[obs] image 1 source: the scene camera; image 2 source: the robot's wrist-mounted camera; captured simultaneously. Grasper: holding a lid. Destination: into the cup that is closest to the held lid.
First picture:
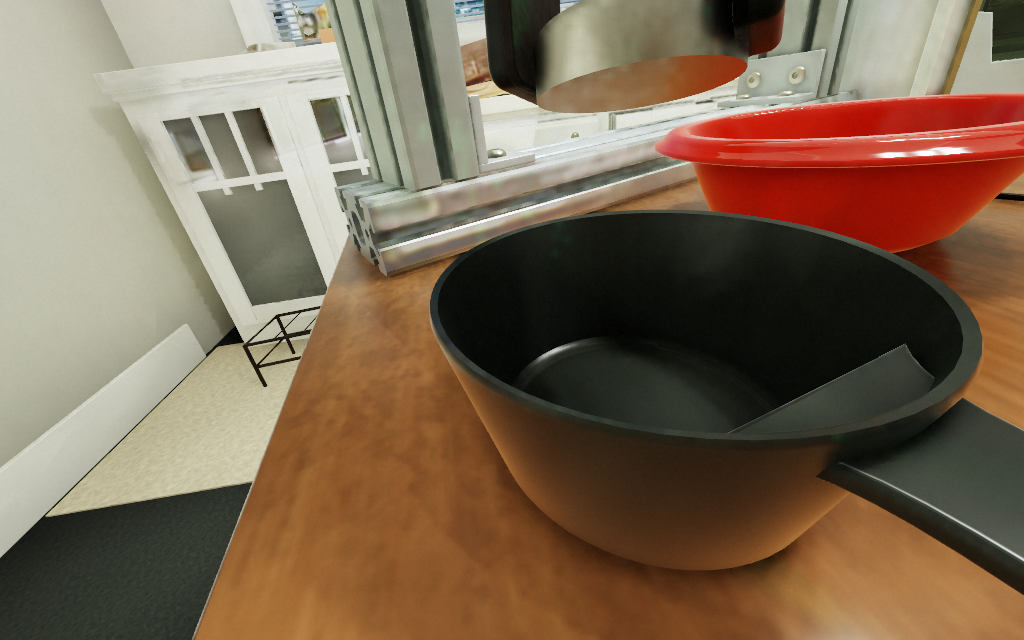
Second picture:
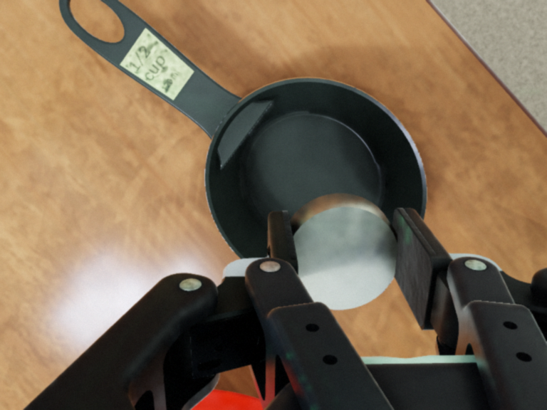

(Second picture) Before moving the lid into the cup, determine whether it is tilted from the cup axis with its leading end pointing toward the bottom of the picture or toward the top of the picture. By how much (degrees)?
11° up
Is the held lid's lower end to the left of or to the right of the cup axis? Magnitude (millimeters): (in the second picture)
6.3 mm right
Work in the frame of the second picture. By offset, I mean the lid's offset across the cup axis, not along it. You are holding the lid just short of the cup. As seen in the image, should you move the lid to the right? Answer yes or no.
No
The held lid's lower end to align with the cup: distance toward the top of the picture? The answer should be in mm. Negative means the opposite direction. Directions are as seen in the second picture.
16.6
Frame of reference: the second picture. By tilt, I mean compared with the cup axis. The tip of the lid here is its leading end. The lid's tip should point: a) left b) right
b
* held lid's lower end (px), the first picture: [634, 90]
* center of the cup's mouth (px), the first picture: [642, 270]
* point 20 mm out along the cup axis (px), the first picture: [646, 160]
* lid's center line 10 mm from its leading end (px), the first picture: [633, 30]
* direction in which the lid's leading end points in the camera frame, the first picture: [0.10, 0.95, 0.28]
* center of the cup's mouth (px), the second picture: [315, 188]
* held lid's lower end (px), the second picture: [337, 246]
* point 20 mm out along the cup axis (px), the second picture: [317, 194]
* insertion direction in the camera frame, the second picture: [0.04, -0.14, 0.99]
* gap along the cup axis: 30.2 mm
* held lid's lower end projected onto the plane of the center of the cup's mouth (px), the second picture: [331, 230]
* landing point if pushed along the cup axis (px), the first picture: [631, 240]
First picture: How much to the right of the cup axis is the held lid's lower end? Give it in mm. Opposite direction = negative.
-2.4
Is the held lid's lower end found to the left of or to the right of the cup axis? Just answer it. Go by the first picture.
left
